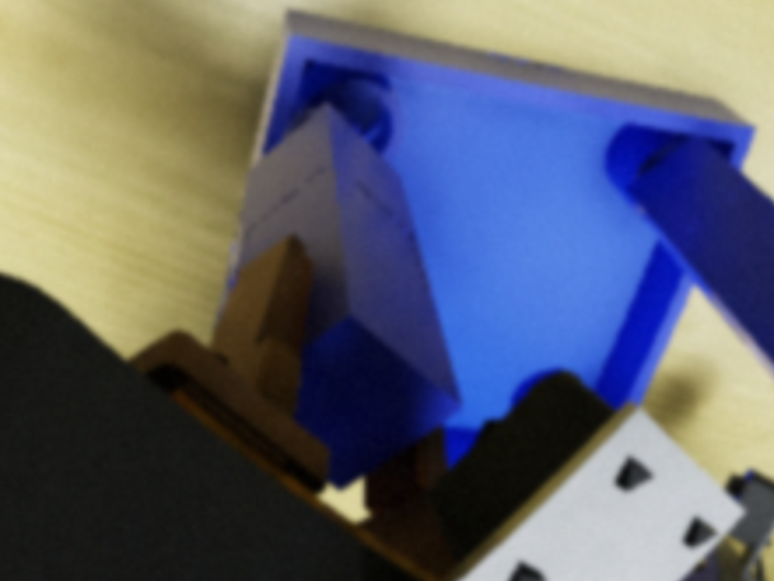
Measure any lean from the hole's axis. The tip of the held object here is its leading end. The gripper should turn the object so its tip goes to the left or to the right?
So the tip goes to the left.
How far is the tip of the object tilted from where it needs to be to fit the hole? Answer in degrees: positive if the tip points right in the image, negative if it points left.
+2.0°
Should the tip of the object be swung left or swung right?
It should be swung left.
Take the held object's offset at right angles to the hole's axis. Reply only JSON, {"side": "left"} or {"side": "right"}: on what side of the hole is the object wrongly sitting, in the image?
{"side": "left"}
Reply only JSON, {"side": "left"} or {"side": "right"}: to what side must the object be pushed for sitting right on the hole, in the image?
{"side": "right"}
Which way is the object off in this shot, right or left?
It's off to the left.
